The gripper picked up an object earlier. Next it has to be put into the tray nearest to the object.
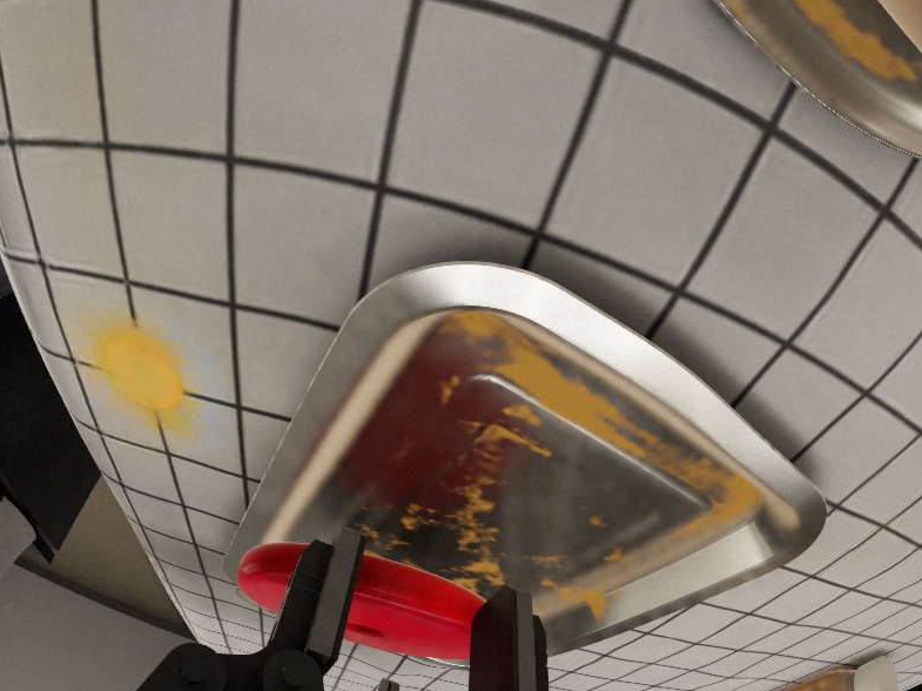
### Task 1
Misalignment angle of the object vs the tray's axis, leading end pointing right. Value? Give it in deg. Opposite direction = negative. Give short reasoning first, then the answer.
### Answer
Leading end at [372, 592]
10 mm back along its center line: [365, 618]
If it were straight, that would be at [366, 617]
The difference has a component of 0.7 px left
At about 2.76 px/mm, that's 0.7 / 2.76 = 0.3 mm
Its tail end leans asin(0.3 / 10) = 2° that way, so its leading end points right
Final answer: 2

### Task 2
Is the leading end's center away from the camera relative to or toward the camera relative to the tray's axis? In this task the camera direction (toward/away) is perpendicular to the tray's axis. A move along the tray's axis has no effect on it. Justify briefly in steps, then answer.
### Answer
Leading end at [372, 592], tray at [466, 577]
Gap along the axis ≈ 23.7 mm
Pushed straight in, it lands at [386, 538]
Its miss has a component of 23.1 px toward the camera
Scale that way ≈ 1.12 px/mm
Offset = 23.1 / 1.12 = 20.6 mm
Final answer: Toward

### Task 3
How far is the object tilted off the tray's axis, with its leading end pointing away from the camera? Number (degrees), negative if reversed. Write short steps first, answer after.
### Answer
Leading end at [372, 592]
10 mm back along its center line: [365, 618]
If it were straight, that would be at [366, 617]
The difference has a component of 1.4 px away from the camera
At about 0.94 px/mm, that's 1.4 / 0.94 = 1.5 mm
Its tail end leans asin(1.5 / 10) = 9° that way, so its leading end points toward the camera
Final answer: -9

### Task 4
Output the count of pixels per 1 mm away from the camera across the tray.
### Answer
1.0

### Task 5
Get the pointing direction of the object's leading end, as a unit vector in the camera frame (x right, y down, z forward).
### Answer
[0.25, -0.84, 0.48]

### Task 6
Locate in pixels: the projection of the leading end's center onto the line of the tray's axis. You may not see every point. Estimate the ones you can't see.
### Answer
[458, 629]
